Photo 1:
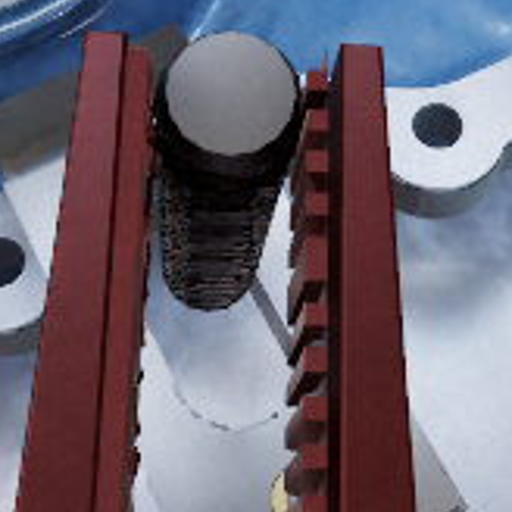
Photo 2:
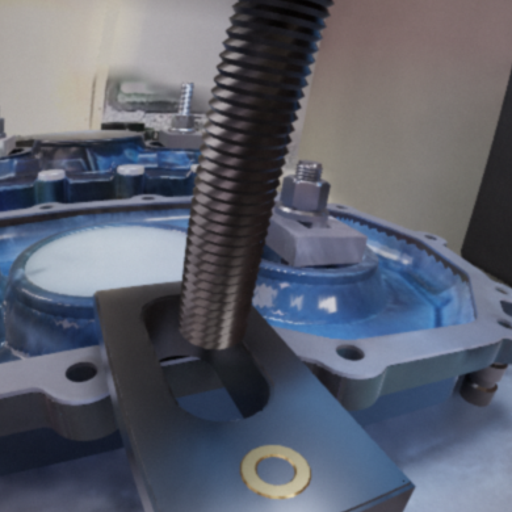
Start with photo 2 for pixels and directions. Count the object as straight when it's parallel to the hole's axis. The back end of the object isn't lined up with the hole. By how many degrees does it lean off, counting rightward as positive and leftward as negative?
+4°
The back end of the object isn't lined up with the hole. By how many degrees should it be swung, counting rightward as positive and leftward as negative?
-4°
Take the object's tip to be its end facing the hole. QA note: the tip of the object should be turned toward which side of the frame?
Right
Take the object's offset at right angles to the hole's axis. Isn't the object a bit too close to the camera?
No
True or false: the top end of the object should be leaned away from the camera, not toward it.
True
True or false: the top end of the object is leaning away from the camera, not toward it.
False
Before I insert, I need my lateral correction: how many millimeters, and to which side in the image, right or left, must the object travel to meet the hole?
2.8 mm, left
